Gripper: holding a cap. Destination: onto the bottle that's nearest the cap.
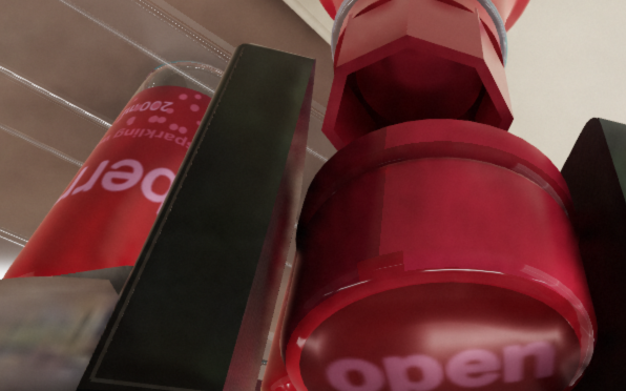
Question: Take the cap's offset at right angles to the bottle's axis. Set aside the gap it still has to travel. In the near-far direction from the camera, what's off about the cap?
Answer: It's too far from the camera.
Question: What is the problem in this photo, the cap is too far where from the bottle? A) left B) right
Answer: B
